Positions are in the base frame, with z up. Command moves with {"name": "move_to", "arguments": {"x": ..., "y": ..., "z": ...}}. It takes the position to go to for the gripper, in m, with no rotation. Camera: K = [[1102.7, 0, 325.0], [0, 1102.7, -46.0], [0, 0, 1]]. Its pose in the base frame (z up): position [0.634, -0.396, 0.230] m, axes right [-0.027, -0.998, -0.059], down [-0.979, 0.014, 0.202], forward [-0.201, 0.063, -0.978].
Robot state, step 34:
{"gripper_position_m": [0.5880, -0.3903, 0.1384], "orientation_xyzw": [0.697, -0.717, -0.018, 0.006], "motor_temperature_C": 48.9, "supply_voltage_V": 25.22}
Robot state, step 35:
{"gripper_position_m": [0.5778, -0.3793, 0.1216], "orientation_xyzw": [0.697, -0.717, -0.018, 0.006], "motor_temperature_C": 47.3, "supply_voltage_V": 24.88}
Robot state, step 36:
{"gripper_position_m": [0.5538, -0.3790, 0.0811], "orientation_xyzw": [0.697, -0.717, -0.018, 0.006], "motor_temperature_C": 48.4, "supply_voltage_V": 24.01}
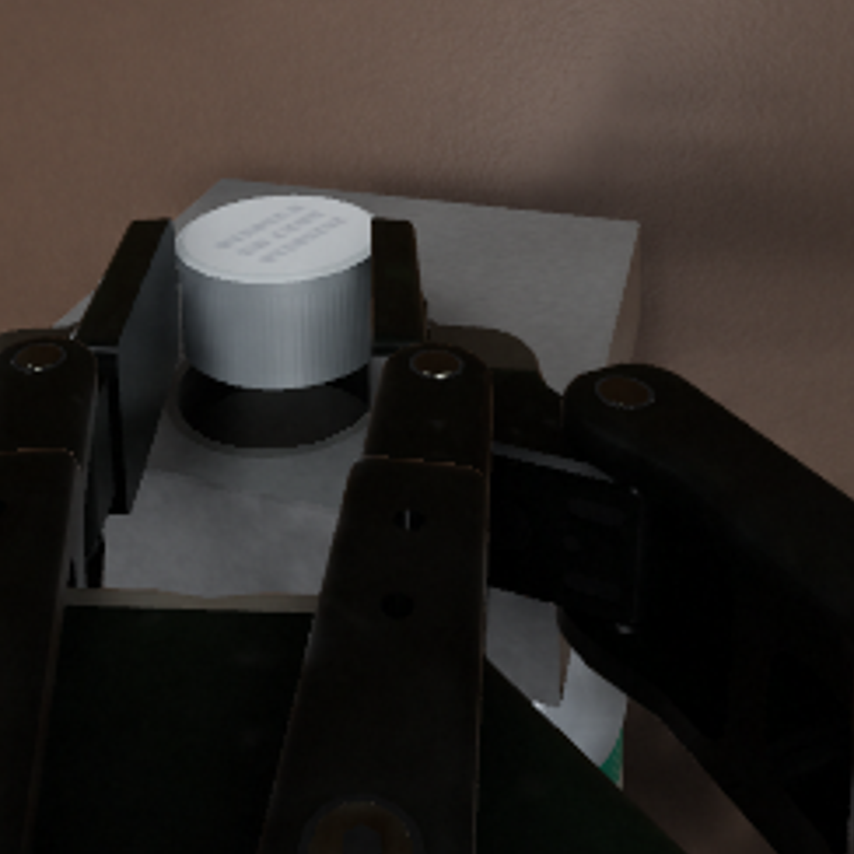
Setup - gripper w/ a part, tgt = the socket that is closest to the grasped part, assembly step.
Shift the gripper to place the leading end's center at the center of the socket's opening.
{"name": "move_to", "arguments": {"x": 0.5436, "y": -0.3774, "z": 0.0782}}
